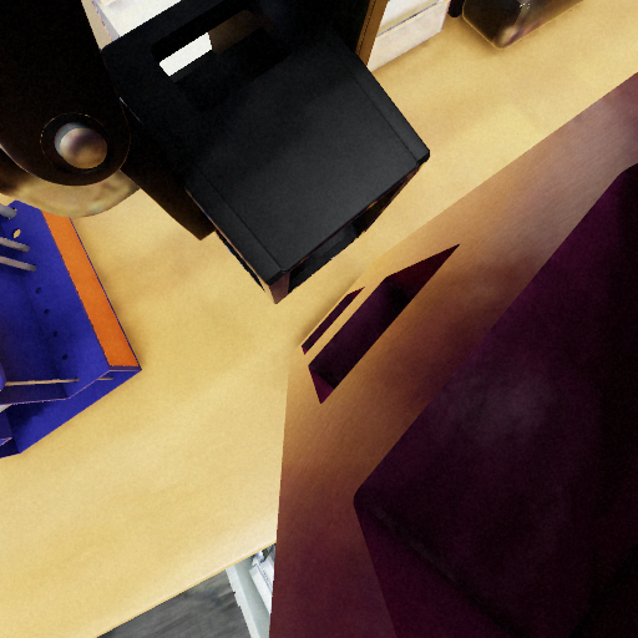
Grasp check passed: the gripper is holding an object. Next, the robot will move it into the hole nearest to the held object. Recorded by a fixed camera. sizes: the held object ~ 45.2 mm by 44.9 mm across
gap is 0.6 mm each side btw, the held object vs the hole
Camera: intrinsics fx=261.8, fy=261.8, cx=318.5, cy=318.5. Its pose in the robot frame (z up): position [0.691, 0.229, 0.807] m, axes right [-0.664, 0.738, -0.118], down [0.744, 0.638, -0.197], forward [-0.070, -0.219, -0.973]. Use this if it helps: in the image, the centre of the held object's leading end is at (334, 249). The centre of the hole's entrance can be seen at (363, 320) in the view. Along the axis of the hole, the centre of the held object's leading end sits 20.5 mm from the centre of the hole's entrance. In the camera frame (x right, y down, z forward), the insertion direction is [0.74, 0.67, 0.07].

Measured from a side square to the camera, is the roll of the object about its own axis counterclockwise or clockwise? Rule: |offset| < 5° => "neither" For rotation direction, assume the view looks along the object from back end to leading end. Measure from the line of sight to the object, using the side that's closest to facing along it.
counterclockwise
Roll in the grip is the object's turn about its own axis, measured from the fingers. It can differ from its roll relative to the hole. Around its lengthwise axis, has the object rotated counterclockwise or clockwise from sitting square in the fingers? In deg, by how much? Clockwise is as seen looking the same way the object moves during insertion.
counterclockwise, 1°
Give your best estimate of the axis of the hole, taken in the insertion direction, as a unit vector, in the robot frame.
[0.00, 0.96, -0.29]
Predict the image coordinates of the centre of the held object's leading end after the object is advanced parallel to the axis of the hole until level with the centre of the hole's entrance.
(386, 298)
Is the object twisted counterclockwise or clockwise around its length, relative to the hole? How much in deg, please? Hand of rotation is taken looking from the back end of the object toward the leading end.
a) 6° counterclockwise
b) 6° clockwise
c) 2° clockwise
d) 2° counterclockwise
d
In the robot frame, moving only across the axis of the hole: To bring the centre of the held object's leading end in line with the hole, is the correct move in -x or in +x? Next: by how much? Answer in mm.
+x, 8.9 mm
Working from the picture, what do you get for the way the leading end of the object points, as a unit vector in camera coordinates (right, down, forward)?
[0.64, 0.77, 0.06]
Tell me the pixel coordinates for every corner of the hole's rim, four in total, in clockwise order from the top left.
(385, 276), (461, 242), (320, 405), (307, 365)
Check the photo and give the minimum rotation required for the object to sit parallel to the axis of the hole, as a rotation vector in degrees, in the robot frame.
[0, 2, 8]
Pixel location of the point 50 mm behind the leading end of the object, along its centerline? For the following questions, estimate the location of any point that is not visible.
(217, 105)
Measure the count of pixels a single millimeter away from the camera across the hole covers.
0.7
